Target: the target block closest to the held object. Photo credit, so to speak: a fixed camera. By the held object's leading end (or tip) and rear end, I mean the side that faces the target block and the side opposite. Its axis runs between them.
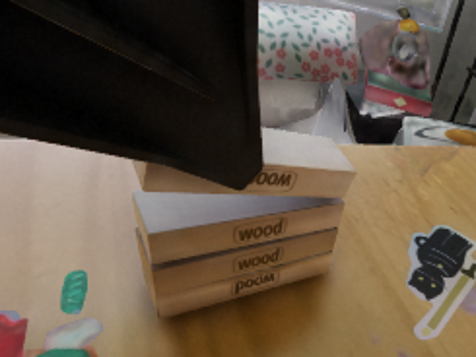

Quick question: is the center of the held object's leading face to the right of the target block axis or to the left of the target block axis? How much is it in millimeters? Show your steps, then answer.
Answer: Leading end at (250, 175), target block at (250, 197)
Gap along the axis ≈ 10.2 mm
Pushed straight on, it lands at (249, 196)
Its miss has a component of 1.1 px to the left
Scale that way ≈ 2.71 px/mm
Offset = 1.1 / 2.71 = 0.4 mm
Answer: Left, 0.4 mm

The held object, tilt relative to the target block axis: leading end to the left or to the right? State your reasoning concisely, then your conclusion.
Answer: Leading end at (250, 175)
10 mm back along its center line: (258, 153)
If it were straight, that would be at (252, 152)
The difference has a component of 6.1 px to the right
At about 2.94 px/mm, that's 6.1 / 2.94 = 2.1 mm
Its rear end leans asin(2.1 / 10) = 12° that way, so its leading end points to the left
Answer: Left

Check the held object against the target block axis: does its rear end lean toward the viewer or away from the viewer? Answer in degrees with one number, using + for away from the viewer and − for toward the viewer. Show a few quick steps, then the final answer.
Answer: If it were straight, the held object would be seen about 56° from end-on
It's seen about 57° from end-on
Its rear end leans 57 - 56 = 1° away from the viewer, so its leading end points toward the viewer
Answer: 1

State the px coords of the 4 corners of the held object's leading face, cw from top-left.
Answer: (124, 143), (319, 163), (344, 198), (142, 193)
